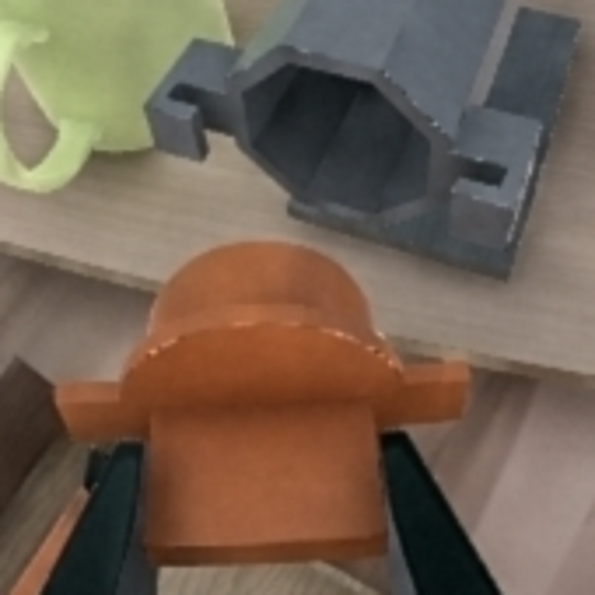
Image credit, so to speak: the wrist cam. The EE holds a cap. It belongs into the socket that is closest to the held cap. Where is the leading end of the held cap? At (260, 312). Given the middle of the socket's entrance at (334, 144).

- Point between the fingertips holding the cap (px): (264, 455)
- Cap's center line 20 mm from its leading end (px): (262, 406)
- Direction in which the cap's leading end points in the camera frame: [-0.05, -0.63, 0.78]
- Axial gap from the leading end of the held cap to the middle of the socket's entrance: 41 mm
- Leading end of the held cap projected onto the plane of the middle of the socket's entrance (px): (345, 148)
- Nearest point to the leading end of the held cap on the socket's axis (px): (248, 306)
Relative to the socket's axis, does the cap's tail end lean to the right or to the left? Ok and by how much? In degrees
21 deg right
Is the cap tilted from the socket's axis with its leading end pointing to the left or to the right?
Left
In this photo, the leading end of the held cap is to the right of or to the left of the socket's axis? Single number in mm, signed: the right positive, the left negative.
2
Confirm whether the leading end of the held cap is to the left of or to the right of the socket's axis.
Right
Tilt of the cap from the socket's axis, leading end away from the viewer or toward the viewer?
Away
